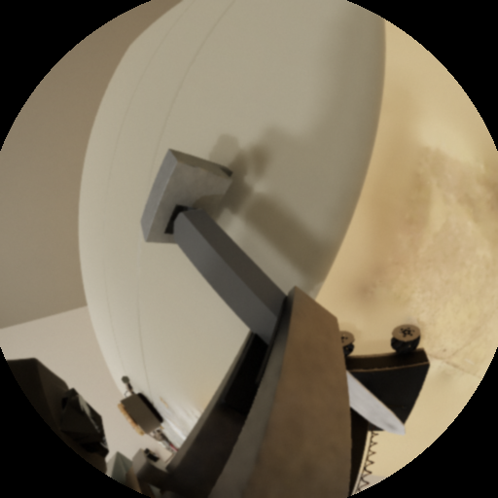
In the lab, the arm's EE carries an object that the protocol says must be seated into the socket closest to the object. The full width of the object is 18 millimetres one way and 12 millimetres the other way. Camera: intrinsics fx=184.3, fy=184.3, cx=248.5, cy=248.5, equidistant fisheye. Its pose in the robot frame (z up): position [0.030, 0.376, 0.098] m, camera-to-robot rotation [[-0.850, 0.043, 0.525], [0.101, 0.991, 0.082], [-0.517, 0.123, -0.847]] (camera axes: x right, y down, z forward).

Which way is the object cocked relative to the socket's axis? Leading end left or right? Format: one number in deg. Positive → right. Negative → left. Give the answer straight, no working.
-10

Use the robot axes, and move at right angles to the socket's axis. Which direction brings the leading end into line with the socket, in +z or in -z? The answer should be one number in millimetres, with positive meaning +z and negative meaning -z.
-0.8

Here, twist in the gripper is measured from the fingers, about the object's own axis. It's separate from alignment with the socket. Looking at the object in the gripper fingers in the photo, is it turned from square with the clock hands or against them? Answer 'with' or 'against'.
against

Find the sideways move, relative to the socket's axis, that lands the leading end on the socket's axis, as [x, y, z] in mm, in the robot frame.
[2.6, 2.7, -0.8]

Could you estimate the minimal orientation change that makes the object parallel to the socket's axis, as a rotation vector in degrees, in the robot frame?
[10, 10, 0]

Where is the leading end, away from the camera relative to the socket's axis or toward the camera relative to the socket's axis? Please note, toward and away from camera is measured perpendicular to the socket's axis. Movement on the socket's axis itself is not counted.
Toward

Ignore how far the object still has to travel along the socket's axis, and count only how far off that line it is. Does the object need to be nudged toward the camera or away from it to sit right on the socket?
Away from it

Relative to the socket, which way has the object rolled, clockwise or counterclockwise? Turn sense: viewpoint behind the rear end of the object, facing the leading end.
Counterclockwise

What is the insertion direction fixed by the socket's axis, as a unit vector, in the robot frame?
[0.68, -0.70, -0.22]

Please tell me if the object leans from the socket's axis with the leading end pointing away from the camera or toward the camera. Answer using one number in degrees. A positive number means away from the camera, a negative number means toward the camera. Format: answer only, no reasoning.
-9

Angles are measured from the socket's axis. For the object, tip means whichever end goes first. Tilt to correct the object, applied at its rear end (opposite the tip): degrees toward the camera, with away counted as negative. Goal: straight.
9°
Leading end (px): [183, 220]
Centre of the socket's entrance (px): [180, 221]
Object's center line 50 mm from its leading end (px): [251, 295]
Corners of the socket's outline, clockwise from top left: [176, 204], [197, 208], [183, 235], [164, 233]
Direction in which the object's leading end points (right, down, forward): [-0.68, -0.67, 0.30]
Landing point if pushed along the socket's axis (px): [181, 215]
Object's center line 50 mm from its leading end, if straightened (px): [231, 304]
